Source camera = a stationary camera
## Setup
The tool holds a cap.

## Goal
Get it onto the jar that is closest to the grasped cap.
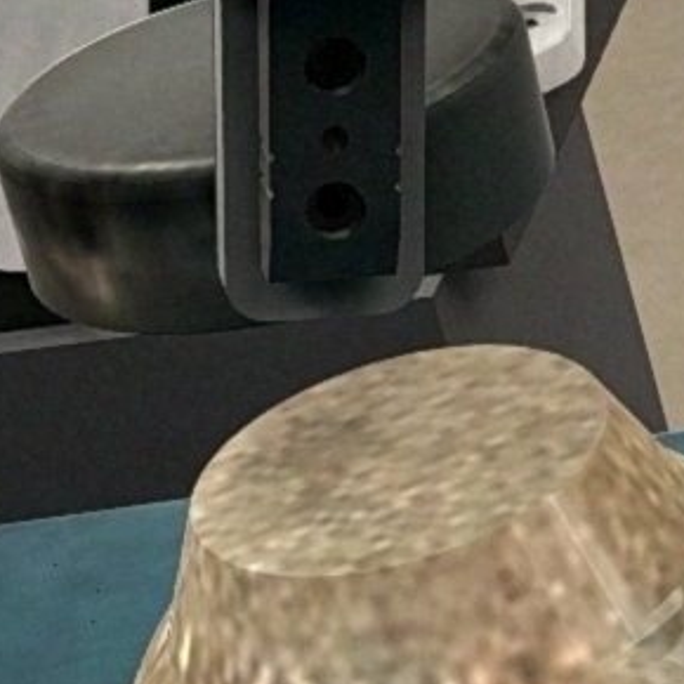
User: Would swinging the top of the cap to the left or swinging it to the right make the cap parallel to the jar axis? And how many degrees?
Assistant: Left, 2.8°
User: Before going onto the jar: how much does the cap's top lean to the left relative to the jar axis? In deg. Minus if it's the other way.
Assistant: -2.8
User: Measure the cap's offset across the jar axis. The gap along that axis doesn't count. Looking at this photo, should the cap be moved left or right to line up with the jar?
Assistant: It should be moved right.
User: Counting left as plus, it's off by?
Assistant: 3 mm
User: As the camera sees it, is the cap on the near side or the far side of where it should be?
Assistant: the far side
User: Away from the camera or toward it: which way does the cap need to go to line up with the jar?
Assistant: toward
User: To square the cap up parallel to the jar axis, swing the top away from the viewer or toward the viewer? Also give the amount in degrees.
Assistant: Toward, 1.0°
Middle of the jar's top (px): (397, 454)
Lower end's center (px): (291, 210)
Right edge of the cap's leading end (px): (551, 142)
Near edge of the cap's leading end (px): (323, 314)
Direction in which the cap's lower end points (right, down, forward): [0.21, 0.90, 0.39]
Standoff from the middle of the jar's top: 34 mm
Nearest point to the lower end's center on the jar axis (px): (322, 214)
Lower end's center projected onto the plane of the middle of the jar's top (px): (366, 448)
